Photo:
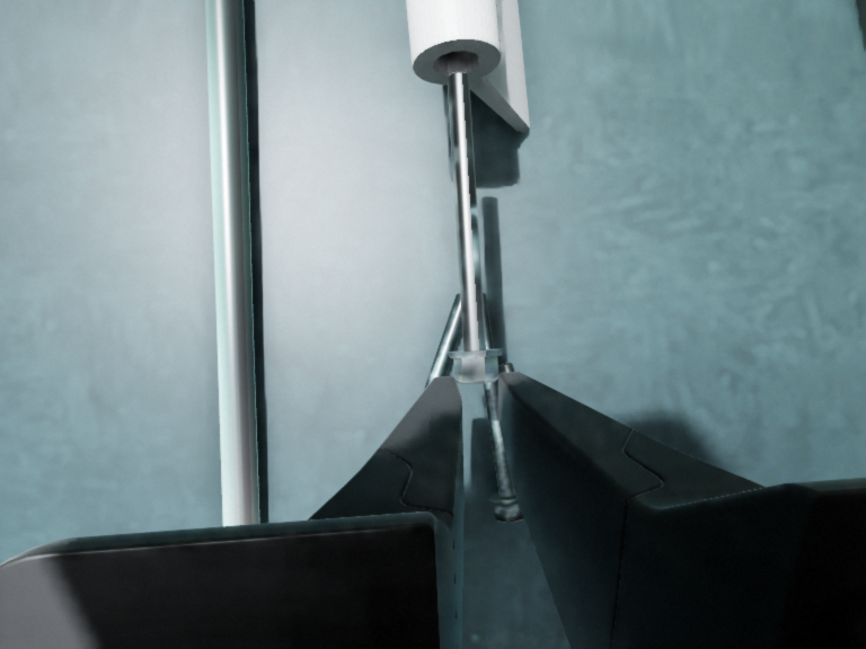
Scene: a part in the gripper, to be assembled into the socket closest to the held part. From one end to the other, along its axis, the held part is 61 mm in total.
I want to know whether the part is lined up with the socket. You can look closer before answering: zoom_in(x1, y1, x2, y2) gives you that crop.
zoom_in(320, 0, 560, 240)
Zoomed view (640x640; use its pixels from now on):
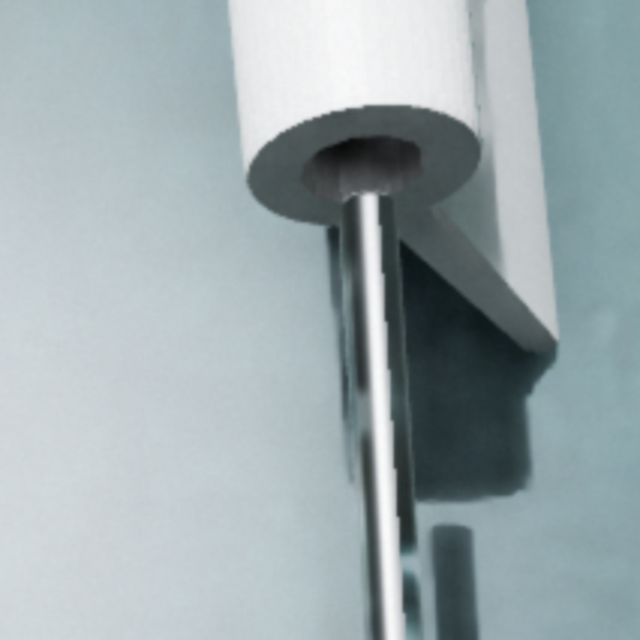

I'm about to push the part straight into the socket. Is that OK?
No. Move the part 3 mm away from the camera. Then guide it straight in.

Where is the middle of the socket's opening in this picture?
(363, 169)

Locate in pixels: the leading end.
(366, 201)

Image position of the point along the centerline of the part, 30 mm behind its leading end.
(391, 603)

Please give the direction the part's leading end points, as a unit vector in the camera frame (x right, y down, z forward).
[-0.06, -1.00, 0.03]

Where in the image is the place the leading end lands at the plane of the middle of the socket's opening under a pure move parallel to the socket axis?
(361, 148)
